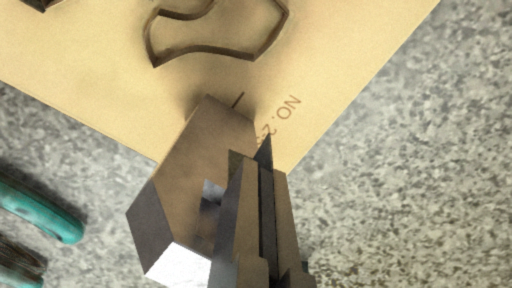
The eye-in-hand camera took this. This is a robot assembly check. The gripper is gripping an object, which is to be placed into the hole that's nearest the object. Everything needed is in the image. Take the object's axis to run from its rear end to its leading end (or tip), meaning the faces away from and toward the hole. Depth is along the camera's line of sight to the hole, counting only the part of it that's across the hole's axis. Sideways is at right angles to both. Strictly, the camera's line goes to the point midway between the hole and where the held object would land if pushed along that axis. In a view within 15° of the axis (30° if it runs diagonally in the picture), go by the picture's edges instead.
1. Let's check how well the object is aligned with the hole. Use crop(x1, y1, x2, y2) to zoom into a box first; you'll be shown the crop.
crop(140, 100, 320, 280)
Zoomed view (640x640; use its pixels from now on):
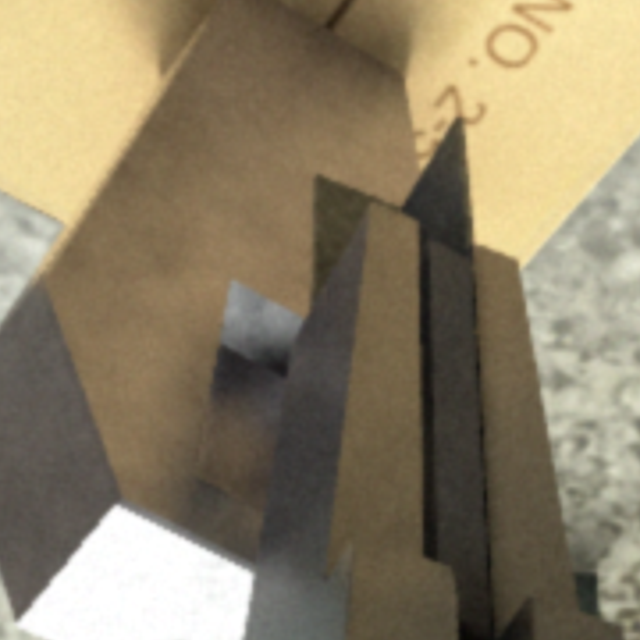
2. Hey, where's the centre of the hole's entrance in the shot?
(268, 400)
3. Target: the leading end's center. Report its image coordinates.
(360, 276)
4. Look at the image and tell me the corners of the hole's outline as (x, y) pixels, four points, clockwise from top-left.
(231, 278), (331, 333), (309, 535), (194, 476)
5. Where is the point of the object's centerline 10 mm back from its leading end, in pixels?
(411, 190)
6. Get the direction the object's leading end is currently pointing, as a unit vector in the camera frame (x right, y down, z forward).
[-0.45, 0.76, 0.47]
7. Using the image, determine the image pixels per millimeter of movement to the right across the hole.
11.5
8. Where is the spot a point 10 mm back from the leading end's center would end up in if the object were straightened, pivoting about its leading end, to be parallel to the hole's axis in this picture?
(424, 200)
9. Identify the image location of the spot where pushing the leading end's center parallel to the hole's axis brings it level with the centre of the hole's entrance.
(290, 359)
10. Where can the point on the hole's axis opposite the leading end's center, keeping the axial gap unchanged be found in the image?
(340, 315)
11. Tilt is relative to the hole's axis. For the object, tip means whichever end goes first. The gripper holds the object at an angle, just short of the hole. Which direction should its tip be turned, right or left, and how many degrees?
Left, 8 degrees
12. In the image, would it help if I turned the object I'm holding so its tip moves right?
No
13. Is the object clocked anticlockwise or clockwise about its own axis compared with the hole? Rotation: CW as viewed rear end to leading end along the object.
Anticlockwise
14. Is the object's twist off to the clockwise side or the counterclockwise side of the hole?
counterclockwise
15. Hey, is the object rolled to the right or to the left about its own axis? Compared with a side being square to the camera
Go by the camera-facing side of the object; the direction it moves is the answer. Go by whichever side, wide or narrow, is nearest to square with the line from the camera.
Right
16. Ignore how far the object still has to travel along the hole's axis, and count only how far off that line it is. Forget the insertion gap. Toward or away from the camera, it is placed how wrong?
Too far away from the camera
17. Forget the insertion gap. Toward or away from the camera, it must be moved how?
Toward the camera
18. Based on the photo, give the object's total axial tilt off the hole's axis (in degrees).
8
